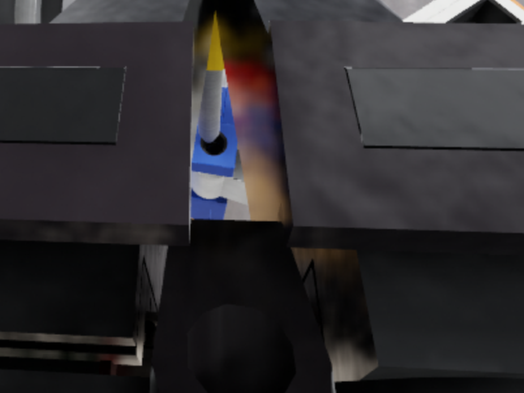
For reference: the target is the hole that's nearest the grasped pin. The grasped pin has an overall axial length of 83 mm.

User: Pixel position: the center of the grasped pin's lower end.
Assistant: (208, 137)
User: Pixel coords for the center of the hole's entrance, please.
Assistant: (213, 142)
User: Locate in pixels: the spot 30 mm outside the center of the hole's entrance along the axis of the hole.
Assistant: (216, 103)
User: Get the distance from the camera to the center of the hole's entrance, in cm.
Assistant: 18.1 cm
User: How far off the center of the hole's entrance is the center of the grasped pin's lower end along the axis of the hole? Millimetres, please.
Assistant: 5 mm
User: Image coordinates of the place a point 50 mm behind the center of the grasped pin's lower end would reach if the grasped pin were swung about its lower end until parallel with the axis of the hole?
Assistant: (212, 60)
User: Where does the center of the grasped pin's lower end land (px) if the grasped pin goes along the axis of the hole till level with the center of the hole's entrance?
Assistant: (208, 143)
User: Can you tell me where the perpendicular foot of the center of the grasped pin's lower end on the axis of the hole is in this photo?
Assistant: (214, 136)
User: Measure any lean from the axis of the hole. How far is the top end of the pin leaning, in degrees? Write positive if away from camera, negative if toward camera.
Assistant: +3°
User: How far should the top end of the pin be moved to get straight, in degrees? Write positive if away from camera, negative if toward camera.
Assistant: -3°
